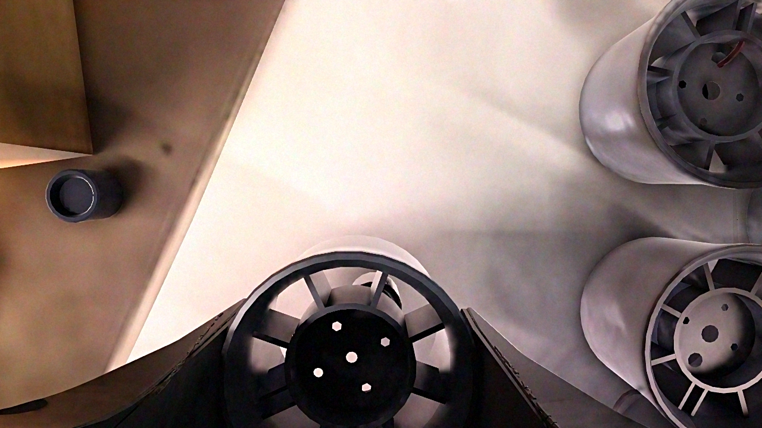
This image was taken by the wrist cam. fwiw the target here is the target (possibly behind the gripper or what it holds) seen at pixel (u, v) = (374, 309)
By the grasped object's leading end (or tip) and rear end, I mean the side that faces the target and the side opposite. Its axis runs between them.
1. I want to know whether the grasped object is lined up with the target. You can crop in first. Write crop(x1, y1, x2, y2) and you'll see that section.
crop(220, 168, 480, 428)
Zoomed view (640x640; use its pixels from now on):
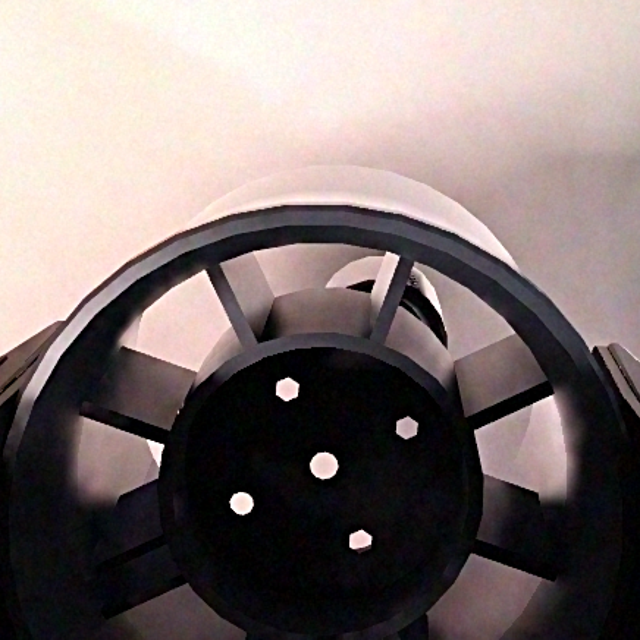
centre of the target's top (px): (379, 347)
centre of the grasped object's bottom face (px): (335, 374)
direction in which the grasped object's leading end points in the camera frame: [-0.01, -0.08, 1.00]
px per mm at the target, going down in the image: 7.6

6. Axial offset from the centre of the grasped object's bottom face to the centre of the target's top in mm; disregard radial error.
Hard to tell when looking along the axis: about 4 to 23 mm. A side view would settle it.
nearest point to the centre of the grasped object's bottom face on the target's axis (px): (380, 363)
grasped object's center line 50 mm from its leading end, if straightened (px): (319, 517)
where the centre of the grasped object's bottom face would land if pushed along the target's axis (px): (337, 357)

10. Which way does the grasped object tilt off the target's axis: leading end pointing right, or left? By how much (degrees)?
0°

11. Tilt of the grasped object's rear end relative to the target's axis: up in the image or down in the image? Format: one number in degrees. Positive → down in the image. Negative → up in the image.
1

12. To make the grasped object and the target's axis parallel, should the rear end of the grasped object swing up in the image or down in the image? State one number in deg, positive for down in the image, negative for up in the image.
-1

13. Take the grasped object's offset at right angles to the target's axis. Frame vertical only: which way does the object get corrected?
Toward the top

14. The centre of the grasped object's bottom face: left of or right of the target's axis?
left

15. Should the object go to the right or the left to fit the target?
It should go to the right.
